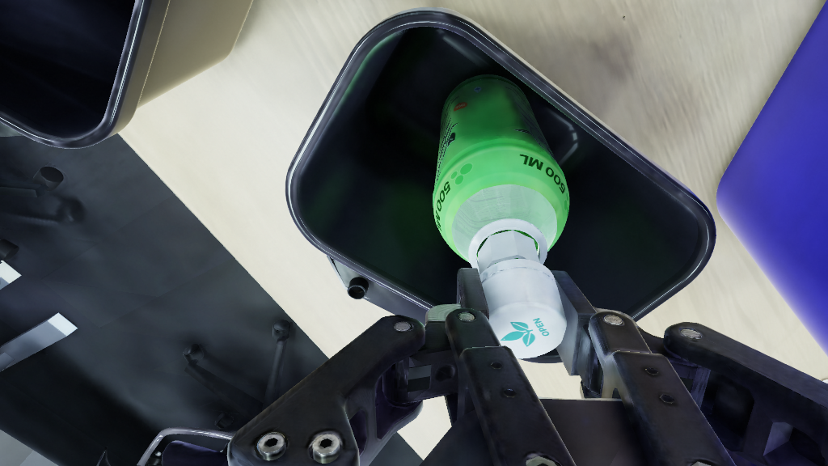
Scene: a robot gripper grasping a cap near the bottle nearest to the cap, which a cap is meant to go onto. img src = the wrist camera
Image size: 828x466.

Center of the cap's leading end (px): (513, 288)
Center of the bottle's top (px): (512, 281)
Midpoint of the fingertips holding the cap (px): (509, 291)
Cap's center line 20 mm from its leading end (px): (522, 331)
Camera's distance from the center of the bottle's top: 16.8 cm
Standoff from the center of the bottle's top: 3.9 mm
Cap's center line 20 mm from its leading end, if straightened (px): (520, 326)
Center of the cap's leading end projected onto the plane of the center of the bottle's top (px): (512, 281)
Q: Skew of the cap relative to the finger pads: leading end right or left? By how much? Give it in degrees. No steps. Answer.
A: Left, 0.3°
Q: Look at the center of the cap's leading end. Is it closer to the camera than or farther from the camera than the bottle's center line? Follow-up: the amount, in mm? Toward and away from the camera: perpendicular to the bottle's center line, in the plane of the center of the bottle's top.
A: 0.0 mm
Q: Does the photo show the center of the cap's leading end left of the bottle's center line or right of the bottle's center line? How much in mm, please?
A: Right, 0.1 mm
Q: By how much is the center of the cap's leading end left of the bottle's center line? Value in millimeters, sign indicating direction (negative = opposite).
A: -0.1
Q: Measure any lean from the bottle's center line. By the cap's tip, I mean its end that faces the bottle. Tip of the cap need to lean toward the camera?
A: No
